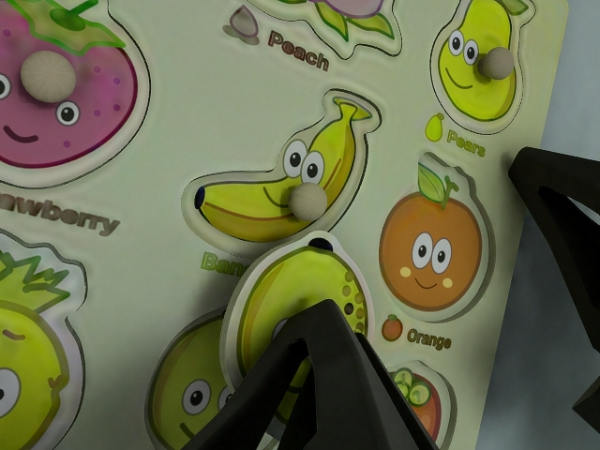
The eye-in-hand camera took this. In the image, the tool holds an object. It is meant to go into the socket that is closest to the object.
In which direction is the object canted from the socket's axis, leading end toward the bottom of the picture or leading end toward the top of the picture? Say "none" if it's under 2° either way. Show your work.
Leading end at [299, 333]
10 mm back along its center line: [320, 339]
If it were straight, that would be at [318, 342]
The difference has a component of 2.6 px toward the top of the picture
At about 3.71 px/mm, that's 2.6 / 3.71 = 0.7 mm
Its rear end leans asin(0.7 / 10) = 4° that way, so its leading end points toward the bottom of the picture
Answer: down
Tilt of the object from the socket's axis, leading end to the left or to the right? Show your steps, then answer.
Leading end at [299, 333]
10 mm back along its center line: [320, 339]
If it were straight, that would be at [318, 342]
The difference has a component of 2.2 px to the right
At about 3.26 px/mm, that's 2.2 / 3.26 = 0.7 mm
Its rear end leans asin(0.7 / 10) = 4° that way, so its leading end points to the left
Answer: left
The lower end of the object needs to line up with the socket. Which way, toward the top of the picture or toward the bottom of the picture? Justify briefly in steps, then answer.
Leading end at [299, 333], socket at [227, 392]
Gap along the axis ≈ 21.6 mm
Pushed straight in, it lands at [266, 318]
Its miss has a component of 68.4 px toward the top of the picture
Scale that way ≈ 3.16 px/mm
Offset = 68.4 / 3.16 = 21.6 mm
Answer: down
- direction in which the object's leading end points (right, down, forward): [-0.55, 0.02, 0.84]
